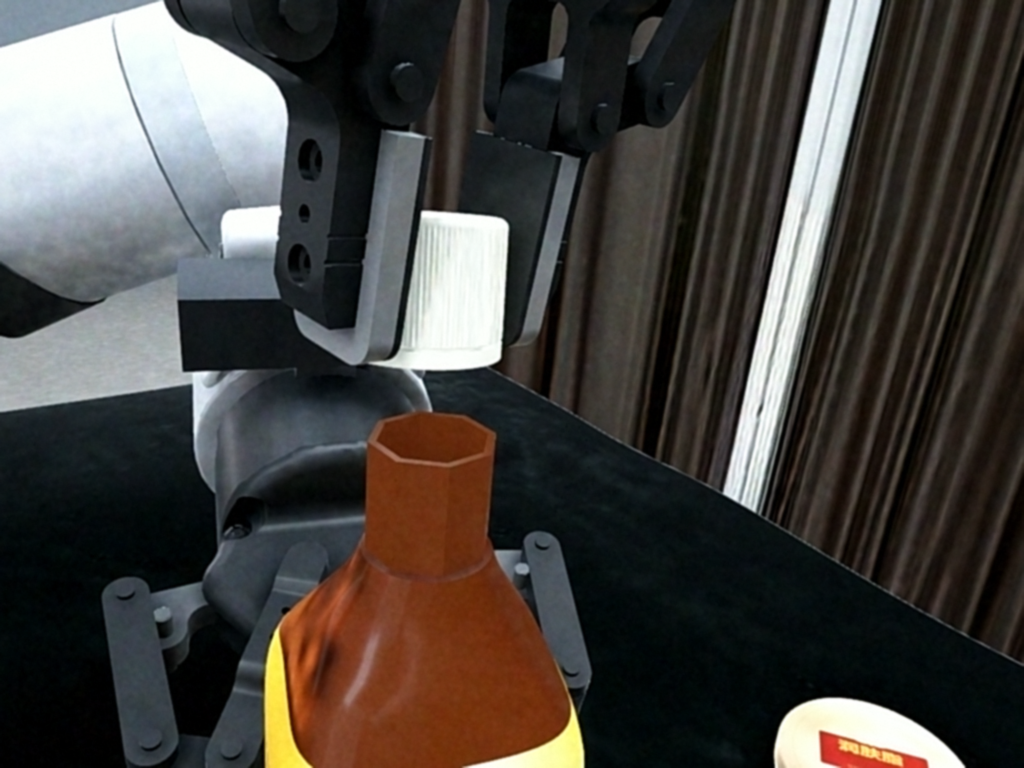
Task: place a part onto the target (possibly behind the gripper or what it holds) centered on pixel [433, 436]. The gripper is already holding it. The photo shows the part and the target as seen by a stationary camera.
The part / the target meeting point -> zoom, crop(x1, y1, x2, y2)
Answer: crop(170, 130, 590, 550)
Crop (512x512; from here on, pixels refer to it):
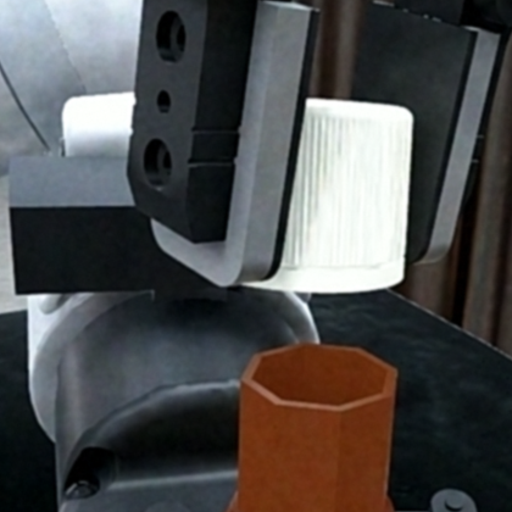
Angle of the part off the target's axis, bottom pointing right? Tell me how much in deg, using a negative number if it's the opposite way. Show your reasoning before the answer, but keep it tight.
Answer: Bottom at (307, 272)
20 mm back along its center line: (313, 139)
If it were straight, that would be at (314, 142)
The difference has a component of 1.3 px left
At about 6.88 px/mm, that's 1.3 / 6.88 = 0.2 mm
Its top leans asin(0.2 / 20) = 1° that way, so its bottom points right
=> +1
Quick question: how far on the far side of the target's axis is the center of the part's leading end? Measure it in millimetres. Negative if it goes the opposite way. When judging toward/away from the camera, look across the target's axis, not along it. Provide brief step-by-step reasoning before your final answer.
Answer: Bottom at (307, 272), target at (321, 373)
Gap along the axis ≈ 11.9 mm
Pushed straight on, it lands at (303, 343)
Its miss has a component of 29.3 px to the far side
Scale that way ≈ 2.73 px/mm
Offset = 29.3 / 2.73 = 10.7 mm
=> +10.7
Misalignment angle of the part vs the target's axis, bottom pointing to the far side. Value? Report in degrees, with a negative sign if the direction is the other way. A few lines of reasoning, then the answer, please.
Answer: If it were straight, the part would be seen about 70° from end-on
It's seen about 79° from end-on
Its top leans 79 - 70 = 9° to the far side, so its bottom points to the near side
=> -9
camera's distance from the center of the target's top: 15.1 cm
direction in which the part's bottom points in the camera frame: [-0.07, 0.97, 0.23]
